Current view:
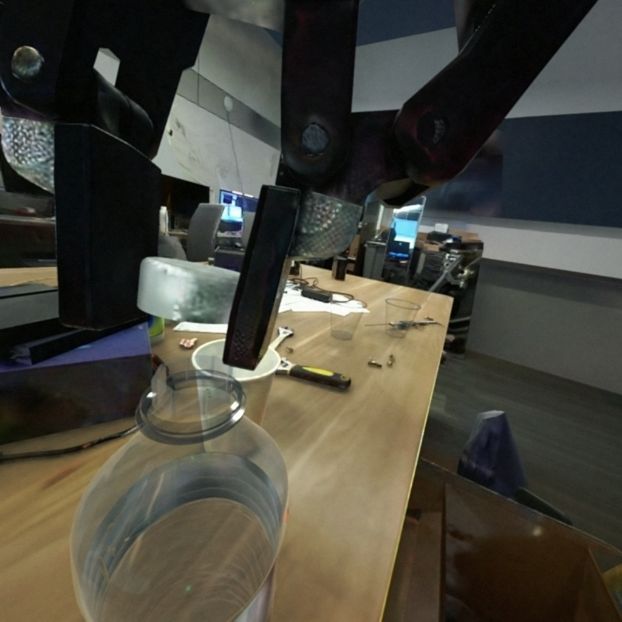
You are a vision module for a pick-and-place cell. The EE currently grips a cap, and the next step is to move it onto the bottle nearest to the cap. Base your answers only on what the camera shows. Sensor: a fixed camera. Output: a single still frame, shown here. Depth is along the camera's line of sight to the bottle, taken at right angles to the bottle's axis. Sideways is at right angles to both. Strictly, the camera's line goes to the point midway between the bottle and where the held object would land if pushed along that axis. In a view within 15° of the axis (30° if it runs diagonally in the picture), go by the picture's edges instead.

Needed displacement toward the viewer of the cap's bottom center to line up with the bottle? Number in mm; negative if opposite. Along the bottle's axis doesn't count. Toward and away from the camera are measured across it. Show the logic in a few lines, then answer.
Bottom at [195, 309], bottle at [195, 372]
Gap along the axis ≈ 18.4 mm
Pushed straight on, it lands at [194, 372]
Its miss has a component of 0.0 px away from the viewer
Scale that way ≈ 1.86 px/mm
Offset = 0.0 / 1.86 = 0.0 mm
So: 0.0

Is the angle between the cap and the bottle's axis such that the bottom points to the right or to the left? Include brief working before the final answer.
Bottom at [195, 309]
10 mm back along its center line: [201, 271]
If it were straight, that would be at [196, 271]
The difference has a component of 5.1 px to the right
At about 4.32 px/mm, that's 5.1 / 4.32 = 1.2 mm
Its top leans asin(1.2 / 10) = 7° that way, so its bottom points to the left
So: left

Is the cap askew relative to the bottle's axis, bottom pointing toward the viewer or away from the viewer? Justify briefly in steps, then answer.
Bottom at [195, 309]
10 mm back along its center line: [201, 271]
If it were straight, that would be at [196, 271]
The difference has a component of 0.8 px away from the viewer
At about 0.76 px/mm, that's 0.8 / 0.76 = 1.1 mm
Its top leans asin(1.1 / 10) = 6° that way, so its bottom points toward the viewer
So: toward

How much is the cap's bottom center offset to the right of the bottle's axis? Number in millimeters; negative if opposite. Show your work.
Bottom at [195, 309], bottle at [195, 372]
Gap along the axis ≈ 18.4 mm
Pushed straight on, it lands at [194, 372]
Its miss has a component of 1.2 px to the left
Scale that way ≈ 3.9 px/mm
Offset = 1.2 / 3.9 = 0.3 mm
So: -0.3
